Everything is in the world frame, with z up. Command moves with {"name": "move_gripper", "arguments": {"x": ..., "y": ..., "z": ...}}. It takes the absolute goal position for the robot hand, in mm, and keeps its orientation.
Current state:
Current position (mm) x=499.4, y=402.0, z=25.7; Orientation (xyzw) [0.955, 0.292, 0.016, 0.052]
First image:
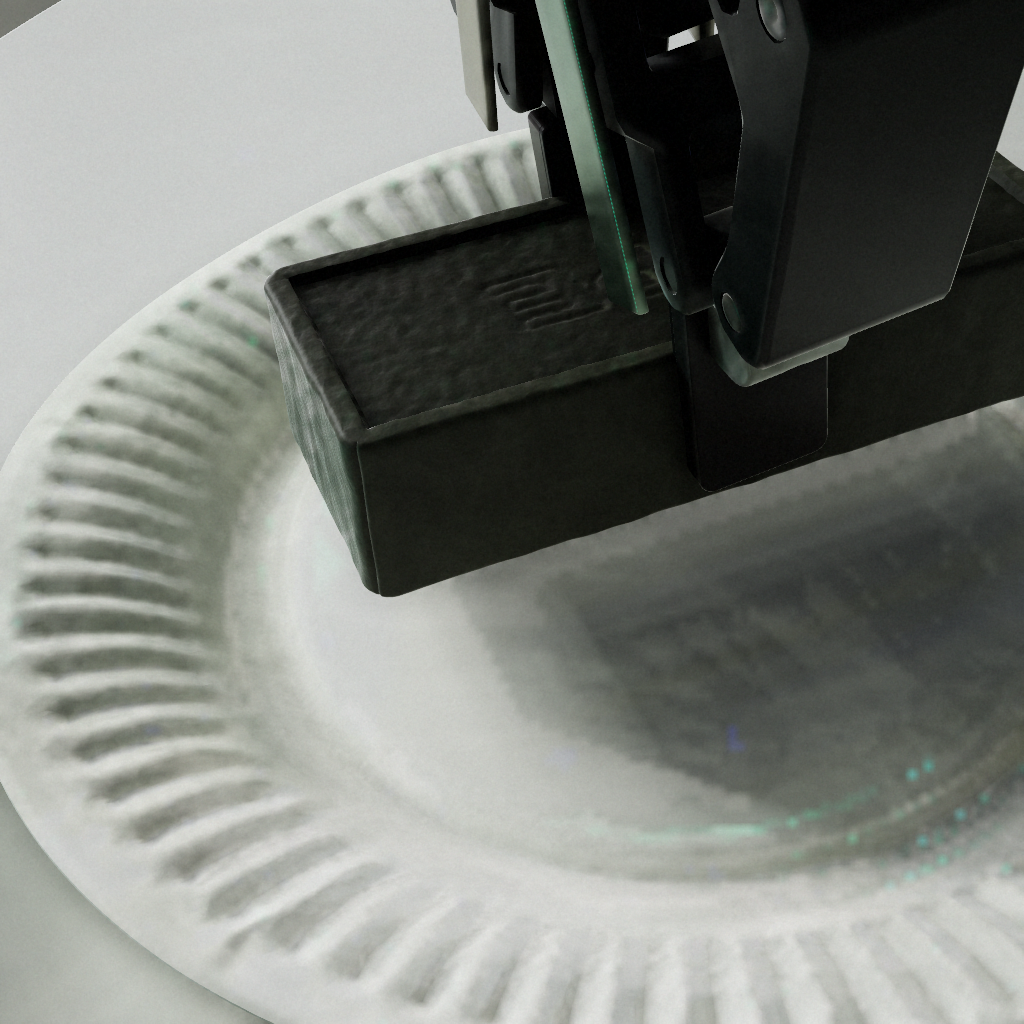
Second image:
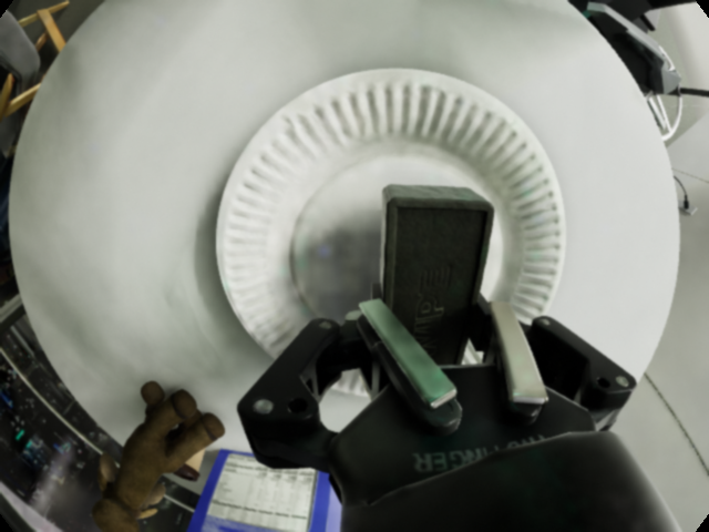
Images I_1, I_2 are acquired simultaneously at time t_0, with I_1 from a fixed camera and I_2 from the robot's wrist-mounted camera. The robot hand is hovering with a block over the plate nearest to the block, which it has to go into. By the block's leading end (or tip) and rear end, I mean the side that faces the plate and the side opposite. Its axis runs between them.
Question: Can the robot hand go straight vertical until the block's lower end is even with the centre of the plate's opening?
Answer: {"name": "move_gripper", "arguments": {"x": 499.4, "y": 402.0, "z": 19.5}}
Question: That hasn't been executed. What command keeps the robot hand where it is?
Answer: {"name": "move_gripper", "arguments": {"x": 499.4, "y": 402.0, "z": 25.7}}
